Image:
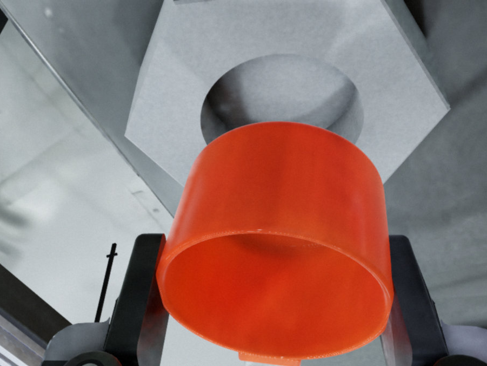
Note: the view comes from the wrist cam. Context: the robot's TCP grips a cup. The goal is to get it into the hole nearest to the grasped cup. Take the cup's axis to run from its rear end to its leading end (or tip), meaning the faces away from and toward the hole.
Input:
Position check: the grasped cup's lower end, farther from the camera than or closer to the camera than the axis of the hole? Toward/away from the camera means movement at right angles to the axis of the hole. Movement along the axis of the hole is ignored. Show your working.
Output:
Leading end at (284, 189), hole at (281, 123)
Gap along the axis ≈ 43.6 mm
Pushed straight in, it lands at (280, 89)
Its miss has a component of 34.2 px closer to the camera
Scale that way ≈ 2.46 px/mm
Offset = 34.2 / 2.46 = 13.9 mm
=> closer

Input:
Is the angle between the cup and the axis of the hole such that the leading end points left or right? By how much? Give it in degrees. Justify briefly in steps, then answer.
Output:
Leading end at (284, 189)
30 mm back along its center line: (273, 284)
If it were straight, that would be at (288, 284)
The difference has a component of 14.9 px left
At about 4.37 px/mm, that's 14.9 / 4.37 = 3.4 mm
Its rear end leans asin(3.4 / 30) = 7° that way, so its leading end points right
=> right, 7 deg
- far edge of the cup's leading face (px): (286, 247)
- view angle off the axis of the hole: 40 deg
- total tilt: 7 deg
